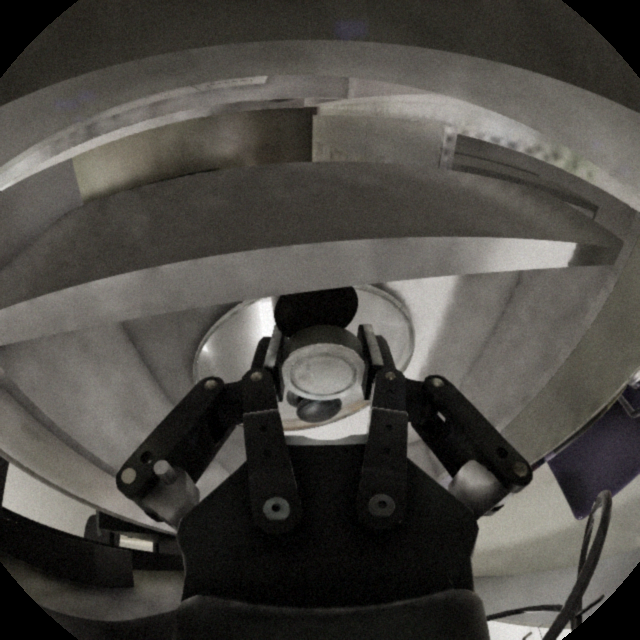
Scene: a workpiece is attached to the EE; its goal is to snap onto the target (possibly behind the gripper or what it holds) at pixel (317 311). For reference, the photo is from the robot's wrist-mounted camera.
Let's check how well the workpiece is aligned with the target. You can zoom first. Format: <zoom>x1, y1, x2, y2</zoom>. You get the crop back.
<zoom>220, 220, 420, 420</zoom>
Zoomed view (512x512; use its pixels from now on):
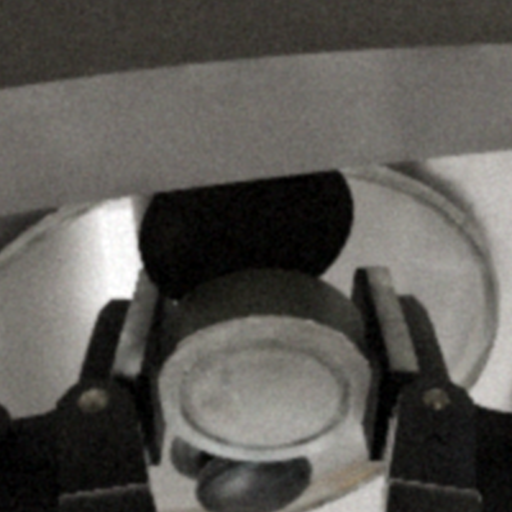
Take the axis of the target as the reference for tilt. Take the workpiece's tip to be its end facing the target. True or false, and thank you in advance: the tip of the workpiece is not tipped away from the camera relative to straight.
False
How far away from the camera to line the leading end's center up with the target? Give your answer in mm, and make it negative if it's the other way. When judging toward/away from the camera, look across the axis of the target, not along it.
-21.6
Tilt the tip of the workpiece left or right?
Left
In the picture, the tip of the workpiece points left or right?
right
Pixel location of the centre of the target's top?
[249, 234]
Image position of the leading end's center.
[263, 348]
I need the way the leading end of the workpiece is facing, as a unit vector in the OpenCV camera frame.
[-0.02, -0.63, 0.78]
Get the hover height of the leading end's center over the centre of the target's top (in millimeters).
8.5
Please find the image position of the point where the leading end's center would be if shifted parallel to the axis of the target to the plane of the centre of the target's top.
[253, 317]
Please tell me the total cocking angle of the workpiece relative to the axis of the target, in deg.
13.0
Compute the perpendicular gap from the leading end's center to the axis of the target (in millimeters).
22.1
